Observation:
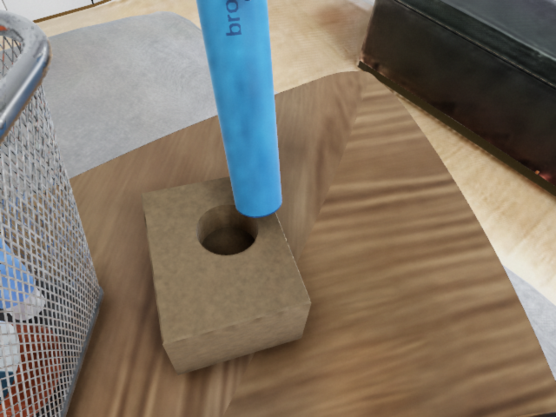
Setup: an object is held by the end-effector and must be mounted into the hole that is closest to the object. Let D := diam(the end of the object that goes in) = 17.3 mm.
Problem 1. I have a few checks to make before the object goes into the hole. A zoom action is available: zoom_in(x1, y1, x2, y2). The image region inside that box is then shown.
zoom_in(120, 40, 420, 340)
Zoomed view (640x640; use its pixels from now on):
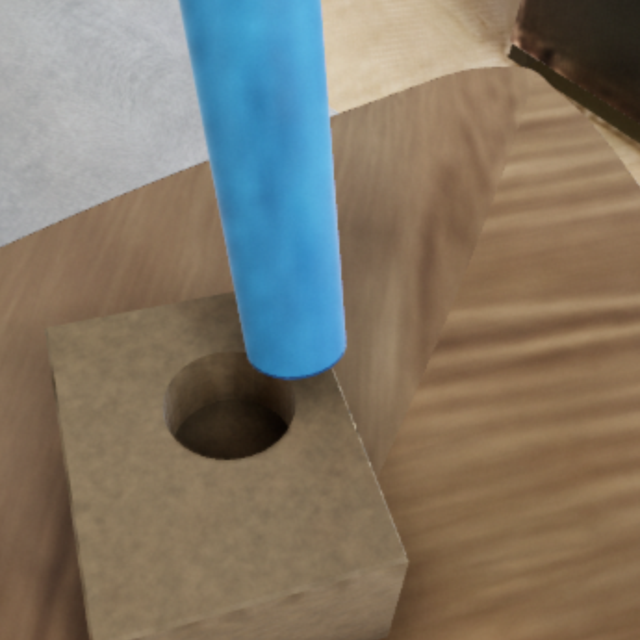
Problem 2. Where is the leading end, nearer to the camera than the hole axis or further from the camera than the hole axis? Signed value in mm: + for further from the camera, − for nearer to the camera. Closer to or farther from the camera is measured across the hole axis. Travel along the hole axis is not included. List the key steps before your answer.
Leading end at (296, 346), hole at (229, 403)
Gap along the axis ≈ 7.4 mm
Pushed straight in, it lands at (295, 372)
Its miss has a component of 28.7 px further from the camera
Scale that way ≈ 4.6 px/mm
Offset = 28.7 / 4.6 = 6.2 mm
So: 6.2
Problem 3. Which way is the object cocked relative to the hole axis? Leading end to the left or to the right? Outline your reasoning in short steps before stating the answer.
Leading end at (296, 346)
50 mm back along its center line: (257, 56)
If it were straight, that would be at (303, 96)
The difference has a component of 43.3 px to the left
At about 7.73 px/mm, that's 43.3 / 7.73 = 5.6 mm
Its top leans asin(5.6 / 50) = 6° that way, so its leading end points to the right
So: Right
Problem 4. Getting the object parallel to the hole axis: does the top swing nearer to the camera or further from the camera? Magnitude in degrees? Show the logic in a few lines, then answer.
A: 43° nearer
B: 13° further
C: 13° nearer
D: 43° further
If it were straight, the object would be seen about 39° from end-on
It's seen about 52° from end-on
Its top leans 52 - 39 = 13° further from the camera, so its leading end points nearer to the camera
So: C
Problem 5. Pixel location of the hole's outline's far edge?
(230, 351)
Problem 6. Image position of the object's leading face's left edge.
(246, 352)
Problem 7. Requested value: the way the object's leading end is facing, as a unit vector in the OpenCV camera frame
[0.07, 0.77, 0.64]
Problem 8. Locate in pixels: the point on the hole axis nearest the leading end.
(227, 377)
